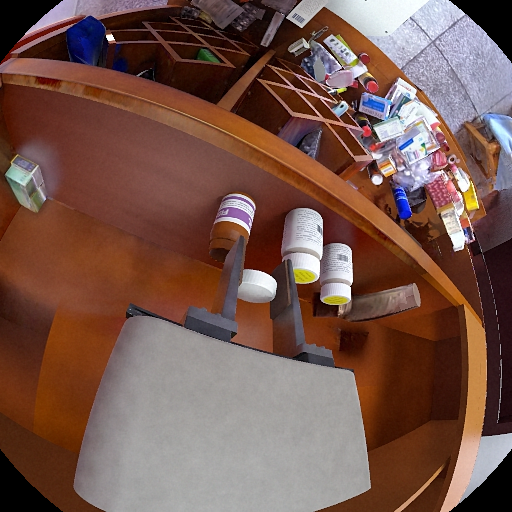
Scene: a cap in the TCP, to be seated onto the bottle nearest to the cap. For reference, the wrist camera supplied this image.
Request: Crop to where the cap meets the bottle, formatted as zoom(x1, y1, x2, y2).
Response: zoom(170, 160, 370, 360)
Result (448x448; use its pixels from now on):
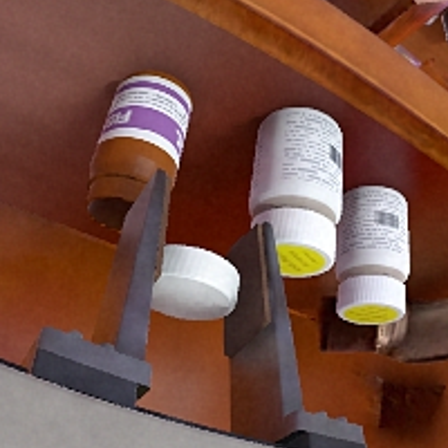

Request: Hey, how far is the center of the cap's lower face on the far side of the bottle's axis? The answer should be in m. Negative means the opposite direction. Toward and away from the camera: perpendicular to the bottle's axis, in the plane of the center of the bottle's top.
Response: -0.0181

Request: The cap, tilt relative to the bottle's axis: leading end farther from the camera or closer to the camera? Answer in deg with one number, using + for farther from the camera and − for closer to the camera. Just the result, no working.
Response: +6
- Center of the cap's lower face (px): [188, 272]
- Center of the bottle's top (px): [120, 216]
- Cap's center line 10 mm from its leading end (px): [183, 297]
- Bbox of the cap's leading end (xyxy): [138, 244, 239, 296]
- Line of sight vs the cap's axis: 62°
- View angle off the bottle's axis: 63°
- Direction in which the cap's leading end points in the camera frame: [0.18, -0.81, 0.56]
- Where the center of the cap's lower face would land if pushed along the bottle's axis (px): [199, 212]
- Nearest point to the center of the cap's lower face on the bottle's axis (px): [105, 271]
